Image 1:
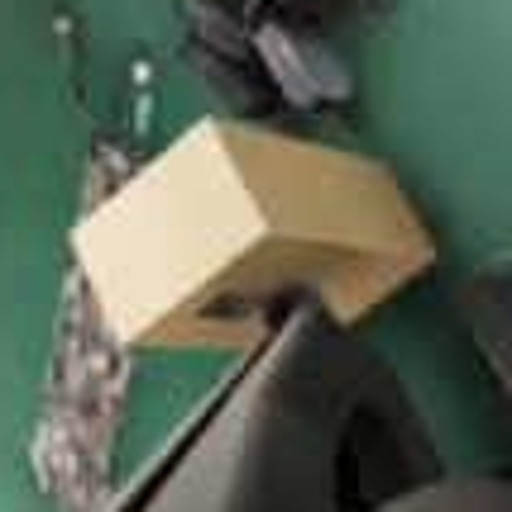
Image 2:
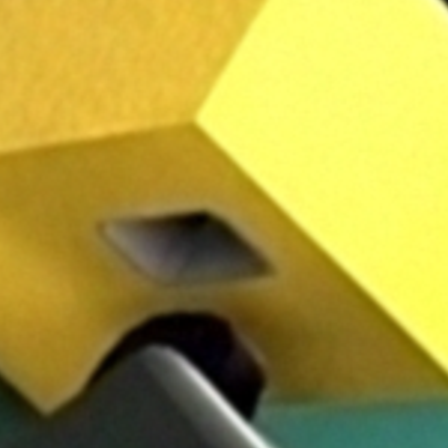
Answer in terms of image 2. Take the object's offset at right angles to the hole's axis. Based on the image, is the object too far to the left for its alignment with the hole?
No
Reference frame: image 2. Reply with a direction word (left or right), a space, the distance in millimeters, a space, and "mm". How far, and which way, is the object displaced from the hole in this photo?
right 4.0 mm
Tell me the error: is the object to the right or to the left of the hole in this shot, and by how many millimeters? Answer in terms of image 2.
To the right, 4.0 millimeters
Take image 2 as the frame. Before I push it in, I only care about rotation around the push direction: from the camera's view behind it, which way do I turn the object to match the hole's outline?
Counterclockwise
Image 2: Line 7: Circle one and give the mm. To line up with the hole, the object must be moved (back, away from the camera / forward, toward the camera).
Forward, toward the camera, 4.9 mm
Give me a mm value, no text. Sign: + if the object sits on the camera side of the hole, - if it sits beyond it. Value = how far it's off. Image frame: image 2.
-4.9
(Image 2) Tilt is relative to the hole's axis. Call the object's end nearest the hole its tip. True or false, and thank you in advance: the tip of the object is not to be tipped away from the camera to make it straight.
False
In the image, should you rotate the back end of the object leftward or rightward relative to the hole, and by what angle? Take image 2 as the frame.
Rightward, 3°
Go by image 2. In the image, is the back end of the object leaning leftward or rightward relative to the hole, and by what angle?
Leftward, 3°
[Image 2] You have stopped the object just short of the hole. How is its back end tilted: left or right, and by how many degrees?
Left, 3°
